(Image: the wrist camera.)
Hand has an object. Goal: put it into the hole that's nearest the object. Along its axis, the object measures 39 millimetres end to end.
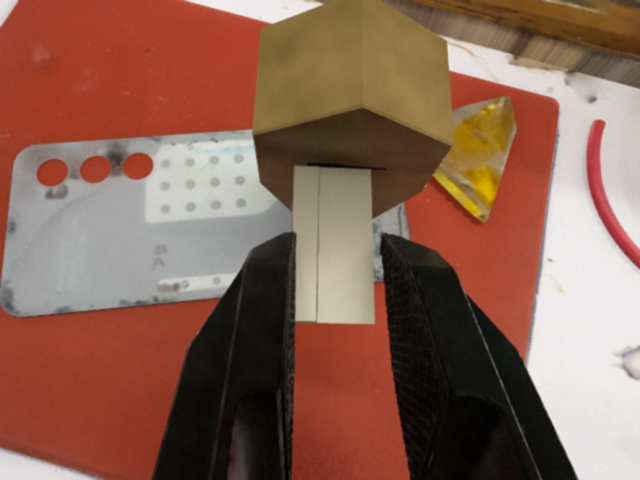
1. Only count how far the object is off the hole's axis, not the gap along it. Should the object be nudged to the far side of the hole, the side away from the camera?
Yes

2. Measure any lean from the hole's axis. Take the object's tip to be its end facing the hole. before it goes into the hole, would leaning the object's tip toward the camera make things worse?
no

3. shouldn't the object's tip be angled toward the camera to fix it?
yes

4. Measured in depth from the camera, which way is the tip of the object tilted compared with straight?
Away from the camera

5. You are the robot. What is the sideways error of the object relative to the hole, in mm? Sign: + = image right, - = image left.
-3.8 mm

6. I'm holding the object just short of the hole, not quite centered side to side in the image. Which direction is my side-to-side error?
Leftward.
